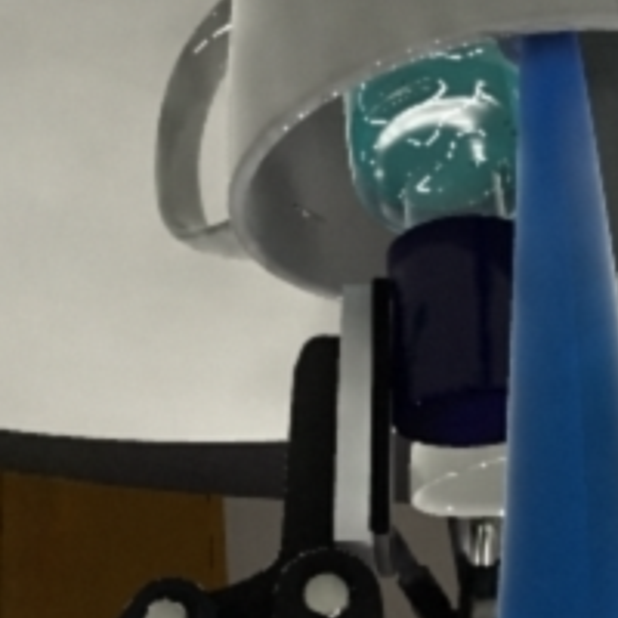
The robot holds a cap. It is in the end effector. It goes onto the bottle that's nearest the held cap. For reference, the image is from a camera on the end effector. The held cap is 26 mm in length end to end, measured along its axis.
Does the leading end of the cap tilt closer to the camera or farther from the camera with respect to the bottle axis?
farther

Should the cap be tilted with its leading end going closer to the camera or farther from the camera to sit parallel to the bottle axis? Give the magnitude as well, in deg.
closer, 5 deg

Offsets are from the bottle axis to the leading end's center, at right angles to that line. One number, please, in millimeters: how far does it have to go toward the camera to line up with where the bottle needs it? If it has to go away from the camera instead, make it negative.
-2 mm

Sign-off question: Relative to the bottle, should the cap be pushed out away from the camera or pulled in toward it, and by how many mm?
Out away from the camera, 2 mm

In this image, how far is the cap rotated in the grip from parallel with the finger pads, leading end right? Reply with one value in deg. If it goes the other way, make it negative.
-3

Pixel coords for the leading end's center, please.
[461, 253]

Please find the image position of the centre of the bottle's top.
[450, 186]

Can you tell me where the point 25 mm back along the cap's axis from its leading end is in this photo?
[477, 412]

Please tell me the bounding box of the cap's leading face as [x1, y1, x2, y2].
[384, 212, 537, 289]

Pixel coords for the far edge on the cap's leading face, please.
[466, 288]

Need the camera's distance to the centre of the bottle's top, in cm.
14.8 cm

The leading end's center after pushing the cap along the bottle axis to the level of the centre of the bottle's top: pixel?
[450, 180]

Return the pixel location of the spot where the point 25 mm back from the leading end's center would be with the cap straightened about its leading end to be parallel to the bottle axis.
[485, 416]
